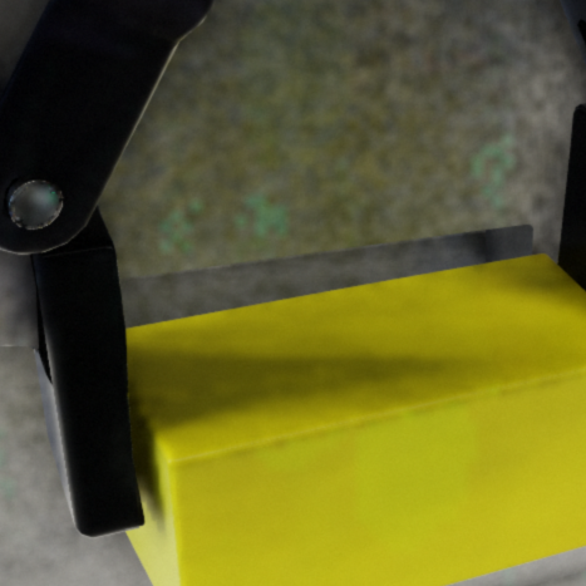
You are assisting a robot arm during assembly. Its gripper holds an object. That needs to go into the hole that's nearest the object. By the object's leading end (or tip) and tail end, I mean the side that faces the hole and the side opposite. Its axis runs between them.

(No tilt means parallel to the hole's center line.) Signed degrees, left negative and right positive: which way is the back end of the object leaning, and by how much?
+2°
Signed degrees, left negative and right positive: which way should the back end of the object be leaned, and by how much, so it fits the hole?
-2°
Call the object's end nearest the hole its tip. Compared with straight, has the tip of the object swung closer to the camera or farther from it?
closer
